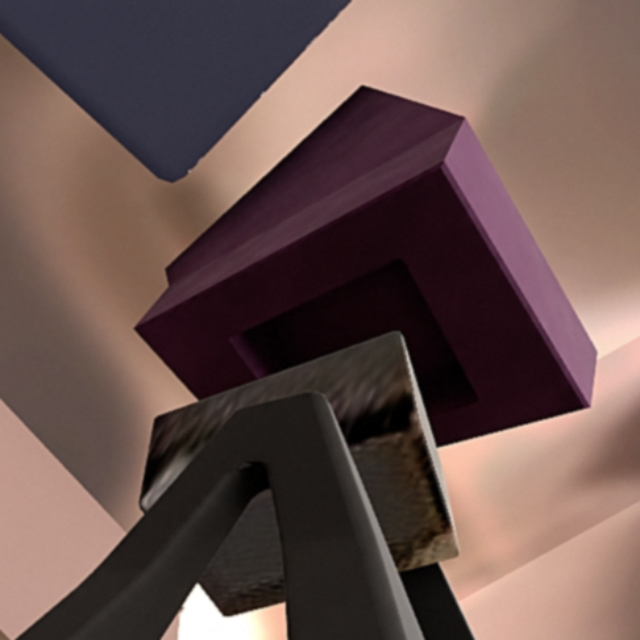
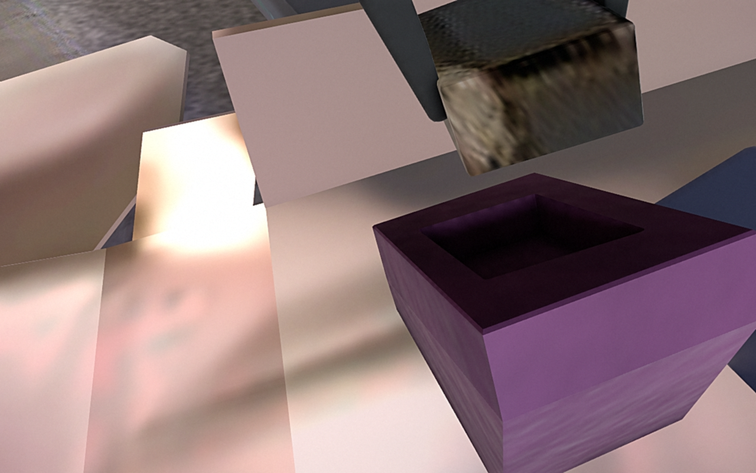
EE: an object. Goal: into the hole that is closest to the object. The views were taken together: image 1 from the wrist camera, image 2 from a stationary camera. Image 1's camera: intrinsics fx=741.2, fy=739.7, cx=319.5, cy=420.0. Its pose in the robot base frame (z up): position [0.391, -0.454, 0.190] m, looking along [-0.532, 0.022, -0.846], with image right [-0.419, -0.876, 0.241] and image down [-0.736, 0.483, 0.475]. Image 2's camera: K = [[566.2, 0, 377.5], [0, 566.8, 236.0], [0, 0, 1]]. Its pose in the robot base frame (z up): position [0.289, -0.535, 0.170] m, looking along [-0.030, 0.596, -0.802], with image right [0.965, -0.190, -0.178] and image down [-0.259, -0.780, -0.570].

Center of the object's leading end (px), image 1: x=304, y=440
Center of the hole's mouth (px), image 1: x=350, y=368
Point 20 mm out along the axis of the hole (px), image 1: x=317, y=435
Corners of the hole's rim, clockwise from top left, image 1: x=219, y=341, x=399, y=257, x=493, y=398, x=313, y=451
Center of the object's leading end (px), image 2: x=520, y=107
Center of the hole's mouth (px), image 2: x=515, y=229
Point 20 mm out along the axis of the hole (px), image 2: x=498, y=146
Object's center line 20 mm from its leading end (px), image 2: x=502, y=17
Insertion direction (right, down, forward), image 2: [0.26, 0.92, 0.29]
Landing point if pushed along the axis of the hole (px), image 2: x=542, y=227
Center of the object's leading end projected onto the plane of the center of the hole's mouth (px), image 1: x=352, y=344

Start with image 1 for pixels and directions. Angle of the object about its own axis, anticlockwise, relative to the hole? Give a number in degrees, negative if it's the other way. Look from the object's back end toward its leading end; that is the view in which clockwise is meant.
-13.9

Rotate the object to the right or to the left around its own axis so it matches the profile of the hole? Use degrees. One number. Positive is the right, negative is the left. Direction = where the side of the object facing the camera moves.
-13.9

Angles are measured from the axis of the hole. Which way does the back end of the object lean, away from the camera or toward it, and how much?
Toward the camera, 9.4 degrees.

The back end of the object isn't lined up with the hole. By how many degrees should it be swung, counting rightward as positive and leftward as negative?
-18.2°

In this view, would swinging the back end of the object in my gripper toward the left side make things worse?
No

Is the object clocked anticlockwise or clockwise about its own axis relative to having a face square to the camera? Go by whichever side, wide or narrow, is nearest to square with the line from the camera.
Anticlockwise

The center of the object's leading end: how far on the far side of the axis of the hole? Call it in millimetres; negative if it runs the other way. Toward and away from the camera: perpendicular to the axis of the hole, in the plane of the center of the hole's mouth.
-6.0

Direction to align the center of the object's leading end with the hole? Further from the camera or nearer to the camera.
Further

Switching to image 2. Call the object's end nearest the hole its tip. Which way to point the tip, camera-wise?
Toward the camera.

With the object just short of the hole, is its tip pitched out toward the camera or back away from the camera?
Back away from the camera
